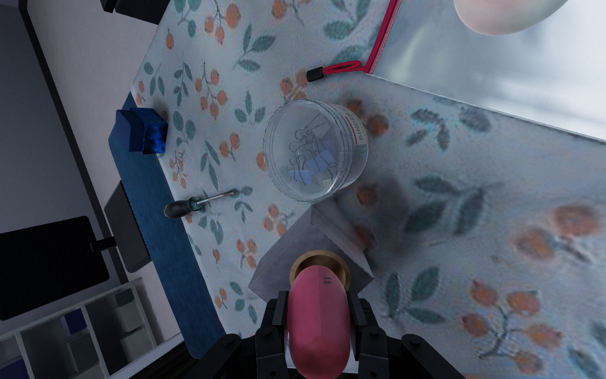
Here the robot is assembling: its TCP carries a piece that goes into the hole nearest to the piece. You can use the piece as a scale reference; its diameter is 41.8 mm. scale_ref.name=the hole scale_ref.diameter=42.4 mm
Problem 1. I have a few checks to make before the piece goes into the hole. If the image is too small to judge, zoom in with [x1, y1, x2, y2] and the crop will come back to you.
[200, 179, 400, 379]
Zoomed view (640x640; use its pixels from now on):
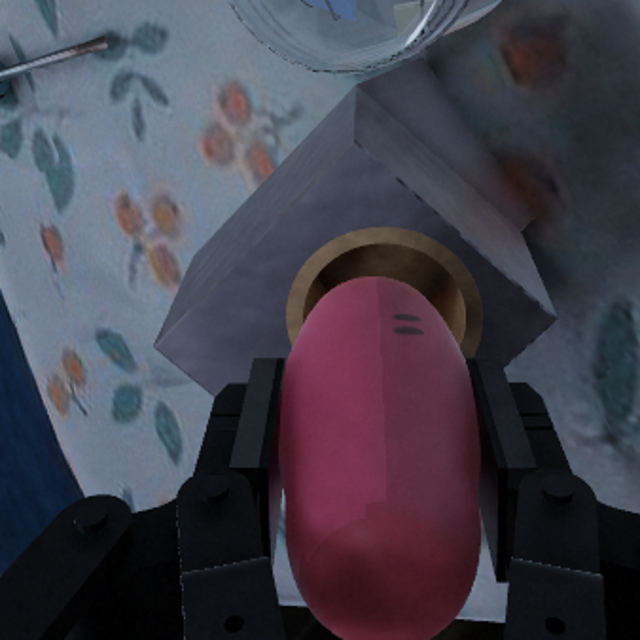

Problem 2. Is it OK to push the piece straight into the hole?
No. Shift the piece 2.7 mm right and 4.2 mm away from the camera. Then slide it straight in.

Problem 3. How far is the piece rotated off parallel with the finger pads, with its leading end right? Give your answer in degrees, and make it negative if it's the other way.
0

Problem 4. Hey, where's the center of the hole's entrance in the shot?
(384, 318)

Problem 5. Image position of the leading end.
(373, 339)

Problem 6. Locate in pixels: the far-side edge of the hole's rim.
(386, 391)

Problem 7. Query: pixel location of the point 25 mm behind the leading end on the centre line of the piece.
(376, 405)

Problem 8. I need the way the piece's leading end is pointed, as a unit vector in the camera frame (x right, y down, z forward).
[0.03, -0.20, 0.98]

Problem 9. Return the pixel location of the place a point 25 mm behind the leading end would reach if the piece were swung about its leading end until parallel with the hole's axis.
(375, 404)

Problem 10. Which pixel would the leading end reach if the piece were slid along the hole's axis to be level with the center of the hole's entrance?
(373, 304)
